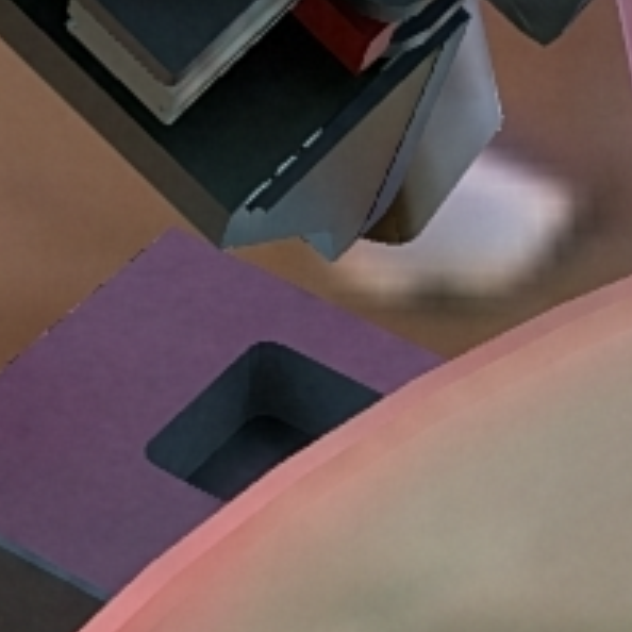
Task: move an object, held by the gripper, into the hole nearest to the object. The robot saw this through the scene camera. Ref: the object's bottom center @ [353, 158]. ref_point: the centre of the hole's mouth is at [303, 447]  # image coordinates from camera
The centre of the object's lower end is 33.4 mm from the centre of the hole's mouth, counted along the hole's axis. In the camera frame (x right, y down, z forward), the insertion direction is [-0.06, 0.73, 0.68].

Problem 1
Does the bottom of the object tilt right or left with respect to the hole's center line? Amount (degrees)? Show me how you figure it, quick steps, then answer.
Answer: Bottom at [353, 158]
10 mm back along its center line: [331, 59]
If it were straight, that would be at [358, 63]
The difference has a component of 27.5 px left
At about 12.13 px/mm, that's 27.5 / 12.13 = 2.3 mm
Its rear end leans asin(2.3 / 10) = 13° that way, so its bottom points right
So: right, 13°
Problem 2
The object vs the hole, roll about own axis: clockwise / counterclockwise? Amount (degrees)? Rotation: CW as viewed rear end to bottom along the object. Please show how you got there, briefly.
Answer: Across its bottom, its midline runs from [242, 135] to [466, 181]
Matched to the hole, that would run from [246, 131] to [462, 186]
So it's rolled about 3° counterclockwise
So: counterclockwise, 3°
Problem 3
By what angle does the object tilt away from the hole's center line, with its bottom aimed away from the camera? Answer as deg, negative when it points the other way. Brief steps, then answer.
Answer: If it were straight, the object would be seen about 51° from end-on
It's seen about 56° from end-on
Its rear end leans 56 - 51 = 5° away from the camera, so its bottom points towards the camera
So: -5
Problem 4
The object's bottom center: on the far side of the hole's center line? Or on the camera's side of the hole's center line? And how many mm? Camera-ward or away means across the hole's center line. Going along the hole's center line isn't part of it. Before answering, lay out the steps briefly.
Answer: Bottom at [353, 158], hole at [303, 447]
Gap along the axis ≈ 33.4 mm
Pushed straight in, it lands at [336, 452]
Its miss has a component of 3.9 px towards the camera
Scale that way ≈ 7.59 px/mm
Offset = 3.9 / 7.59 = 0.5 mm
So: camera's side, 0.5 mm
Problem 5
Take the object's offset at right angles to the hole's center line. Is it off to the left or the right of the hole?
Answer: right
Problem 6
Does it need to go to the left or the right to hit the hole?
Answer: left
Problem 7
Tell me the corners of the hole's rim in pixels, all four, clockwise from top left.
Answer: [129, 453], [263, 335], [474, 440], [344, 564]
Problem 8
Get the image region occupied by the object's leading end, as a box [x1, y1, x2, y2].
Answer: [180, 73, 524, 248]
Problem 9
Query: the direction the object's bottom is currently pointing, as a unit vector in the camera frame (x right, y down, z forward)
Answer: [0.16, 0.77, 0.62]
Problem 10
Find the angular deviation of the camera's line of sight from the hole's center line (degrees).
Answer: 48°
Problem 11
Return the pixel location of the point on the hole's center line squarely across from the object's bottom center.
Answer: [318, 152]
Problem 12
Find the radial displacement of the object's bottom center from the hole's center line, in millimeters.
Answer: 2.9 mm
